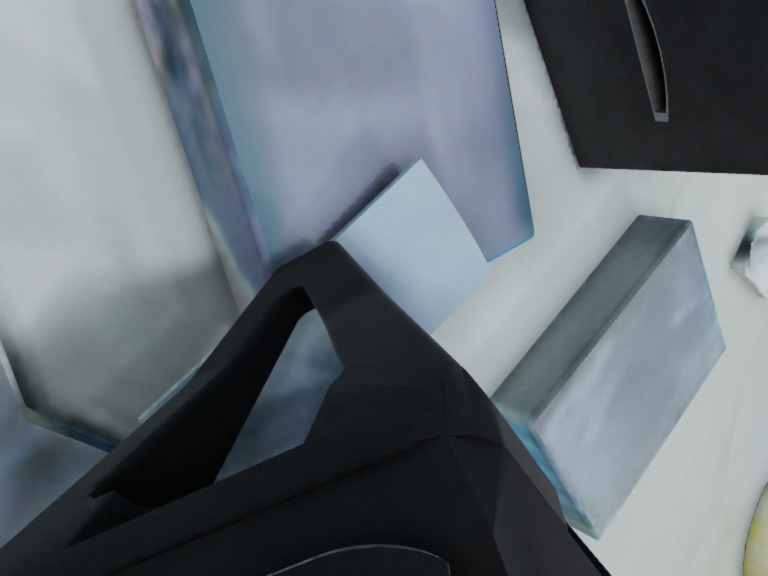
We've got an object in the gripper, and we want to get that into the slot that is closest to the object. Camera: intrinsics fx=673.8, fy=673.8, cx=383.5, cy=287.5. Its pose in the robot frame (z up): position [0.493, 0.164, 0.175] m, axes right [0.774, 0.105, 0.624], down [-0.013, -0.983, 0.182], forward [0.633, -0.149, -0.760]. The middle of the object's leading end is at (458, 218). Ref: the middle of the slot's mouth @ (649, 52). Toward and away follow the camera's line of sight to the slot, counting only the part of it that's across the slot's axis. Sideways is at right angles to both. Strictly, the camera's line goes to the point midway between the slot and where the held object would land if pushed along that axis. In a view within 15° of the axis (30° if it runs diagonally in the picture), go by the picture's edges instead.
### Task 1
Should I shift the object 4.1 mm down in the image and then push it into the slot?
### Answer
No. Swing the object's tail end 13° toward the camera, pivoting on its leading end. Then make that move, and push it straight in.

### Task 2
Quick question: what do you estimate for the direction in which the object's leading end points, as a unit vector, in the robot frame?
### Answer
[0.67, 0.72, 0.18]

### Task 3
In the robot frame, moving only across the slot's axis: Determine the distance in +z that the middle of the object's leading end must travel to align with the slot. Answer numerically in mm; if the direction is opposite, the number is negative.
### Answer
2.0

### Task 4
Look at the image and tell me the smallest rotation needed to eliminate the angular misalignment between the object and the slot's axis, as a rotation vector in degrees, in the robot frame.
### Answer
[-7, 8, -7]
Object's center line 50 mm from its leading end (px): (291, 380)
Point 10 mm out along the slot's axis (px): (630, 72)
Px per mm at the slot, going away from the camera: 3.3
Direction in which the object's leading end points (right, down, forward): [0.71, -0.68, 0.18]

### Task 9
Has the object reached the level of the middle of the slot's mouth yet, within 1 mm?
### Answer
No
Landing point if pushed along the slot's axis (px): (639, 40)
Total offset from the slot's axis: 4.1 mm
